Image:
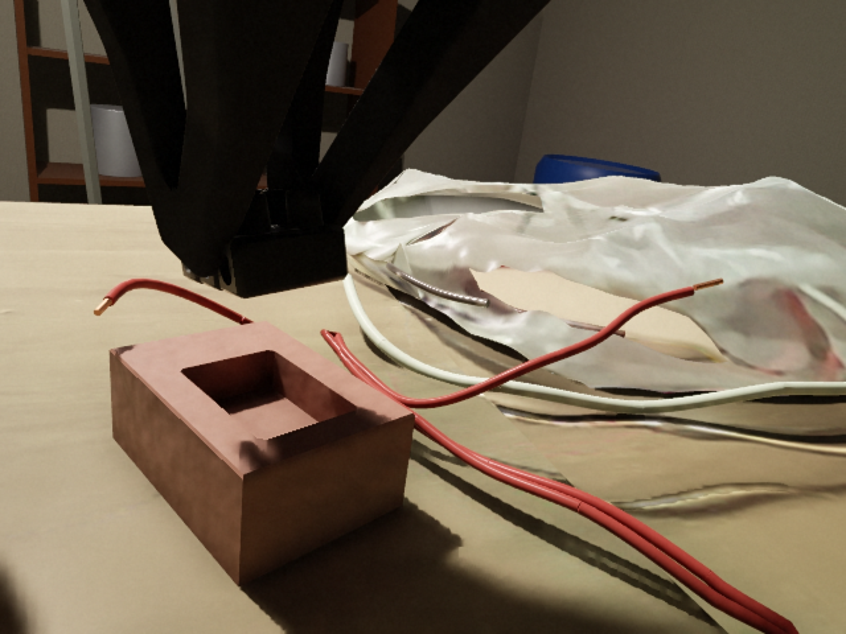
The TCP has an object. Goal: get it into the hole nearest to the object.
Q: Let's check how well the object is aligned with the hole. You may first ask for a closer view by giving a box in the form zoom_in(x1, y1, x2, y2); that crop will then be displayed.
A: zoom_in(0, 150, 440, 590)
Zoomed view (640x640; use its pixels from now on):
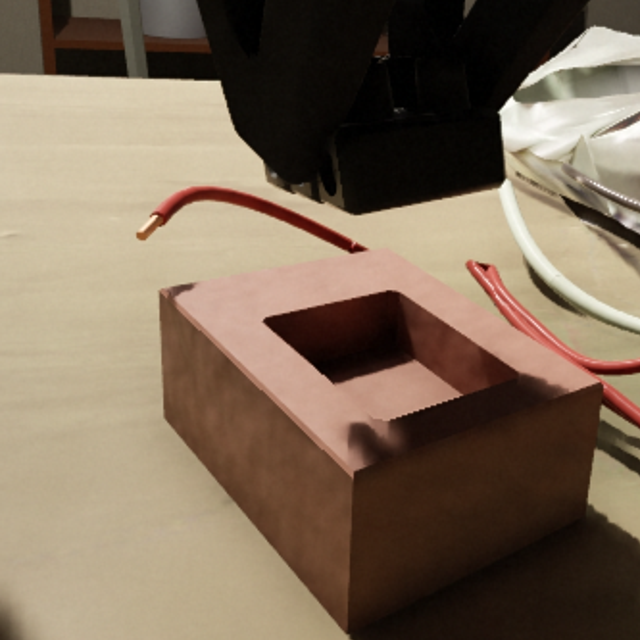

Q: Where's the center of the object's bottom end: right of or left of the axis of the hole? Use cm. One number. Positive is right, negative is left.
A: -0.2

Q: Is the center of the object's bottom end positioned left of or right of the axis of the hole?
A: Left

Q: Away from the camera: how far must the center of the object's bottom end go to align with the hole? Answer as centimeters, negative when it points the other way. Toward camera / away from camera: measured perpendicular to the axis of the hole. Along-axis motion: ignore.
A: 0.3

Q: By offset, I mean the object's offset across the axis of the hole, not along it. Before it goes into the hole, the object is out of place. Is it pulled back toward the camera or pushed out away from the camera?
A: Pulled back
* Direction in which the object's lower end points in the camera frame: [0.07, 0.97, 0.24]

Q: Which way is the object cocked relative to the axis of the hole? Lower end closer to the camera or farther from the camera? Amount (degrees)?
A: 8.6 degrees closer
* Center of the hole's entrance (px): [388, 346]
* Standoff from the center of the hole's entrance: 2.5 cm
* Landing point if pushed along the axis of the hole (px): [374, 354]
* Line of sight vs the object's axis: 80.6 degrees

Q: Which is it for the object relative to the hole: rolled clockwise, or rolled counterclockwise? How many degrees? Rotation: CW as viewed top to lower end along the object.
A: 7.9 degrees clockwise

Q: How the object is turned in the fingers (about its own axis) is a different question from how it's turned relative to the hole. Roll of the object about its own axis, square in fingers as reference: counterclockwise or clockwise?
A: Clockwise
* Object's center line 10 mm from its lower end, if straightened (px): [385, 113]

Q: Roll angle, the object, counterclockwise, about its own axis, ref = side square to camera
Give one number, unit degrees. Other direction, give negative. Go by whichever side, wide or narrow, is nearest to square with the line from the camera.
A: 21.8
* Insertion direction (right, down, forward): [-0.13, 0.93, 0.34]

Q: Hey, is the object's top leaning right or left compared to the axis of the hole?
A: Left

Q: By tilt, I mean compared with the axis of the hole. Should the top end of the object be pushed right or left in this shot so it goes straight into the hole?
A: Right.
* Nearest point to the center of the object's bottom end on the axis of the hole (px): [397, 182]
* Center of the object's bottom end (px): [382, 188]
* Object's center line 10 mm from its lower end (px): [372, 111]
